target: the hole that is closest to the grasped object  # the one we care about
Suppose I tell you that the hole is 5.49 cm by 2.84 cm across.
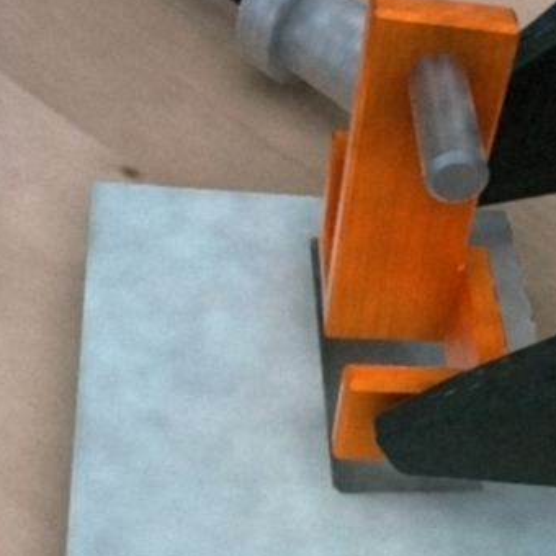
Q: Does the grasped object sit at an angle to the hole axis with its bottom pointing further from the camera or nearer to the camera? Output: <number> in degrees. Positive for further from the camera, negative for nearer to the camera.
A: -4
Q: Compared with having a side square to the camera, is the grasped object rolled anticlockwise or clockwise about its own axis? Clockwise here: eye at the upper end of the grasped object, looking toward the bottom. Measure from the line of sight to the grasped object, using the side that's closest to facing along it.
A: Anticlockwise
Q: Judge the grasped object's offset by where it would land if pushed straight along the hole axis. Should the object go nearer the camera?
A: No
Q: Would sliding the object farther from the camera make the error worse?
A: No
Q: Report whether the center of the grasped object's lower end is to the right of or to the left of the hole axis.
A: Left
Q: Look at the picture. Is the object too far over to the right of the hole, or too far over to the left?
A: left
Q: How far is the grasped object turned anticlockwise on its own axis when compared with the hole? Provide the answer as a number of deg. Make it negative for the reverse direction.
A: -2
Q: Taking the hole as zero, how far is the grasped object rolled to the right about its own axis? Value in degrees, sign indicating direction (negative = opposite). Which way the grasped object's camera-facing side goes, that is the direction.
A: -2
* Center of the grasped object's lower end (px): (398,342)
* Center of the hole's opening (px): (401,356)
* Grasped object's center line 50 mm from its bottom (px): (452,93)
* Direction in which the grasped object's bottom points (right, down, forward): [-0.22, 0.67, 0.70]
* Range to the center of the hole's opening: 19.0 cm
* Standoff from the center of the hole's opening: 0.52 cm
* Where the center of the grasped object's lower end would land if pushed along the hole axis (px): (393,360)
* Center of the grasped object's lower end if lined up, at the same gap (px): (407,337)
